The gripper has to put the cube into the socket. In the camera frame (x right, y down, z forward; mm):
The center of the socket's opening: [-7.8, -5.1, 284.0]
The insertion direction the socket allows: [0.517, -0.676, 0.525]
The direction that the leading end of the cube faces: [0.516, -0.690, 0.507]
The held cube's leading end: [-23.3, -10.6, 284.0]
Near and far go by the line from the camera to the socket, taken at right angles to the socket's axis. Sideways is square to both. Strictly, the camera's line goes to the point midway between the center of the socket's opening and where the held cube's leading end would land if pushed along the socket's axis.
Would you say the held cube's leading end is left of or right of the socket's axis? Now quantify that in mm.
15 mm left
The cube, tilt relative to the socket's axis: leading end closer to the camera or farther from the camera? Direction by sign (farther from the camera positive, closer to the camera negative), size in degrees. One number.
-1.1
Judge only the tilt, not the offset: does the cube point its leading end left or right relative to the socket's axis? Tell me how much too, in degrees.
0.6 deg left
